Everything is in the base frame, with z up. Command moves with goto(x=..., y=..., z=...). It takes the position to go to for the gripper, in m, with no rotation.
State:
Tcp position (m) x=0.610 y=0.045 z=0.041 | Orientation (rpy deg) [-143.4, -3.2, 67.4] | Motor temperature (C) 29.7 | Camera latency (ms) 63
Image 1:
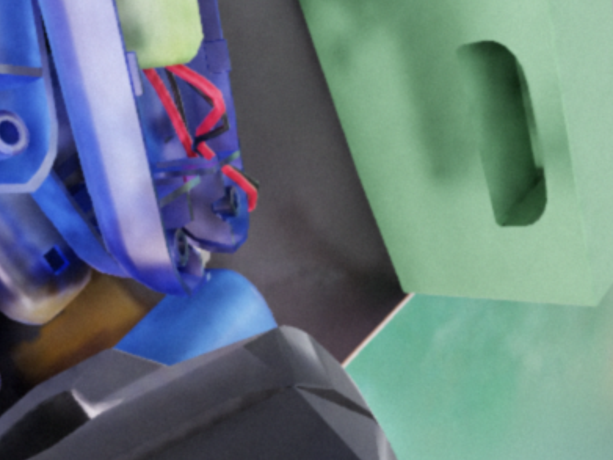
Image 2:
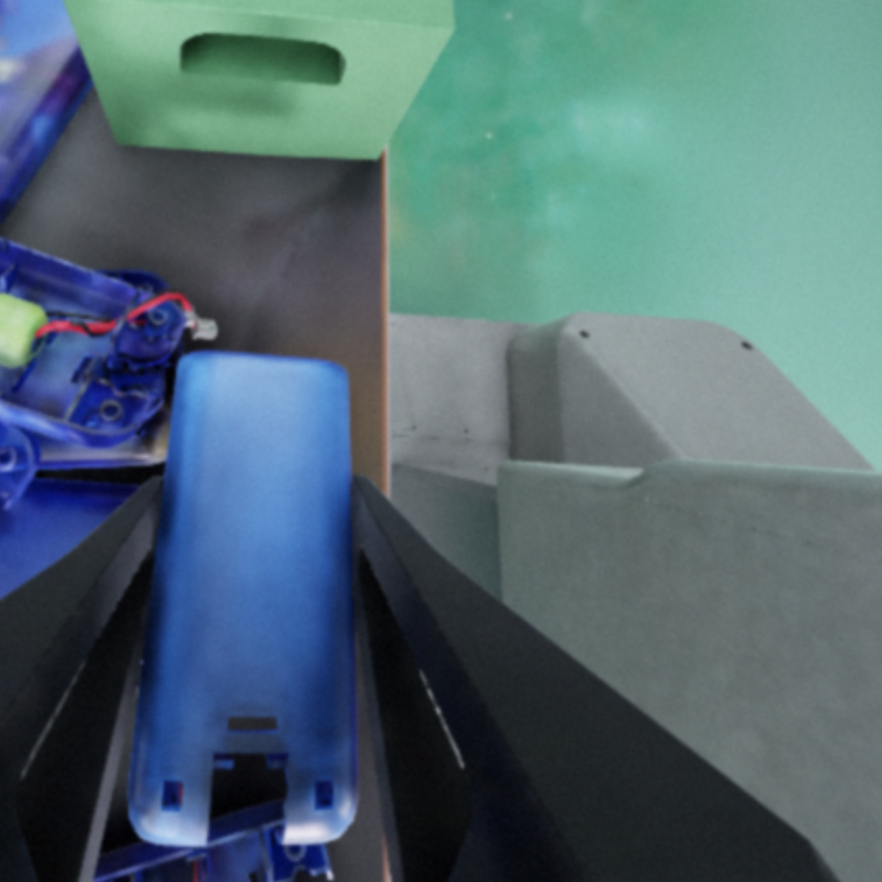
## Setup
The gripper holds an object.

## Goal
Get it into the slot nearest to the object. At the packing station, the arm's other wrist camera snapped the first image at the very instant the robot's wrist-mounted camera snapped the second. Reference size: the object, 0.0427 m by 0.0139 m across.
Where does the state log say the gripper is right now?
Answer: x=0.610 y=0.045 z=0.041
